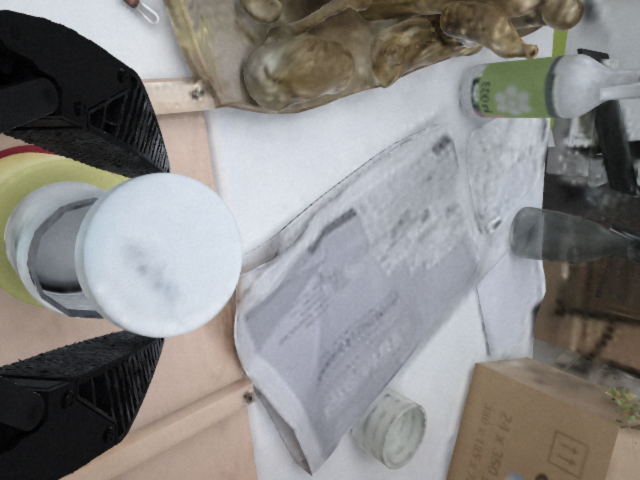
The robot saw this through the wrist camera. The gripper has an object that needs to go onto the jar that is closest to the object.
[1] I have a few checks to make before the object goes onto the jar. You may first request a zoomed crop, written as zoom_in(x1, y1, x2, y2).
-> zoom_in(0, 80, 330, 410)
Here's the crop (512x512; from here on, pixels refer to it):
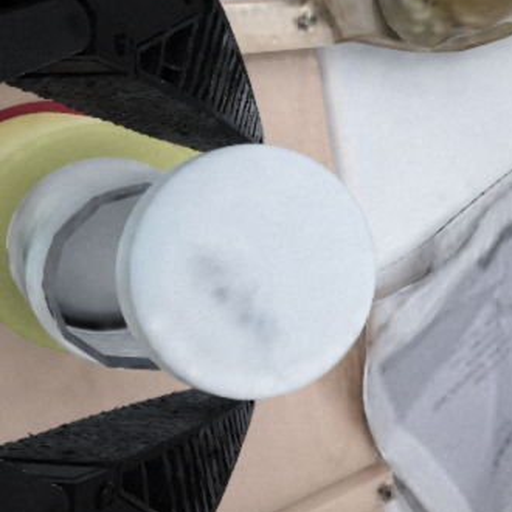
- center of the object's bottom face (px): [250, 270]
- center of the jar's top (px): [157, 280]
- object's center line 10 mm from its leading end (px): [267, 271]
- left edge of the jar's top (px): [47, 300]
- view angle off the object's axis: 23.0°
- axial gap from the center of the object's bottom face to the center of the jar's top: 41.4 mm
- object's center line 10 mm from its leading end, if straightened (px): [266, 280]
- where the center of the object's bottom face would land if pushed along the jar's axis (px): [193, 239]

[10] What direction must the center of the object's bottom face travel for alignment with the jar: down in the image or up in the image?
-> down

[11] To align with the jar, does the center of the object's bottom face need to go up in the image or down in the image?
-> down

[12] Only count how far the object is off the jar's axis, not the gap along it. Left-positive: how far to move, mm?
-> 11.0 mm

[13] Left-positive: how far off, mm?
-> -11.0 mm

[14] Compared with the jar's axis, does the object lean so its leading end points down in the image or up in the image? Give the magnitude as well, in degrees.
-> down, 11.5°

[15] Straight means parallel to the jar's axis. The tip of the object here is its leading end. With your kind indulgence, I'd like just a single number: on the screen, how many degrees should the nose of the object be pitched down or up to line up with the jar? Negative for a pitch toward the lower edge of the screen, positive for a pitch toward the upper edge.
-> +11.5°
